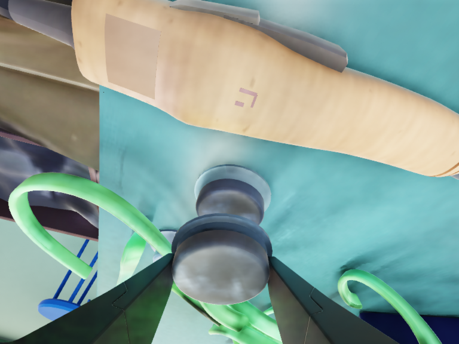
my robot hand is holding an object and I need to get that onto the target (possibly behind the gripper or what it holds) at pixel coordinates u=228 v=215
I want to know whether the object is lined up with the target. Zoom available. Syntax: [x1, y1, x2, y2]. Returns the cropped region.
[140, 120, 320, 300]
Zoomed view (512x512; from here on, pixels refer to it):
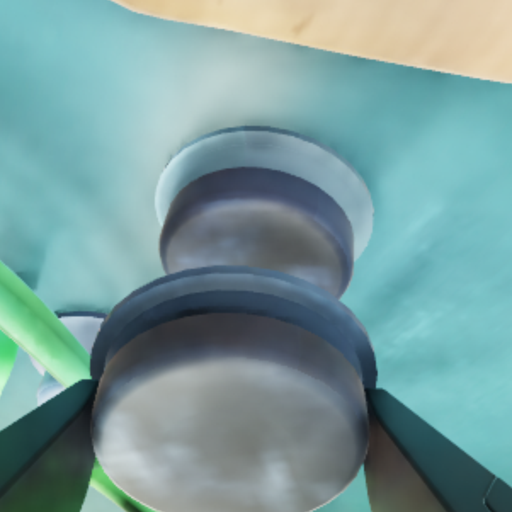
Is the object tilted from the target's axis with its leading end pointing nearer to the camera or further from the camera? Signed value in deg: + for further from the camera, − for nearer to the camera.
8
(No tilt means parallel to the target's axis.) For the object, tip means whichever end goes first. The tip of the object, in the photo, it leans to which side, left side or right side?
left
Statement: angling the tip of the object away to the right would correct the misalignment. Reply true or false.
true
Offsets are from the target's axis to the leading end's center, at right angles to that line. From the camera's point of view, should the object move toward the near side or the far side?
Toward the far side.
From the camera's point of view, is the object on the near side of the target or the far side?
The near side.
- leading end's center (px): (233, 369)
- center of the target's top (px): (252, 271)
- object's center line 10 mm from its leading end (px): (231, 412)
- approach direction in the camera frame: [0.13, -0.63, 0.77]
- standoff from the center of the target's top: 29 mm
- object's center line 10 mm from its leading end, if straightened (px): (225, 416)
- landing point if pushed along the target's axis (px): (253, 259)
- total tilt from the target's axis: 10°
